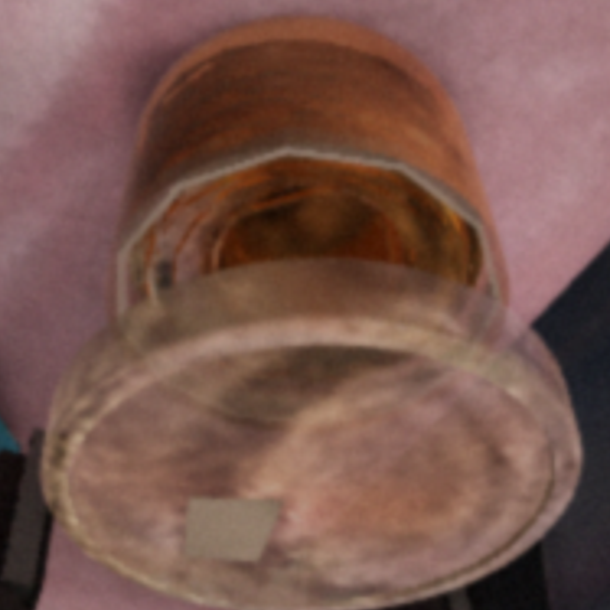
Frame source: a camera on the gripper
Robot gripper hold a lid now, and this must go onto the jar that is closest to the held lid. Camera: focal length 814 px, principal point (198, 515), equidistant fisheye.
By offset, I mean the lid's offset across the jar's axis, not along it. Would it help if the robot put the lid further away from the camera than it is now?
Yes
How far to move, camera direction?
7 mm away from the camera.
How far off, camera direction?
7 mm too close to the camera.
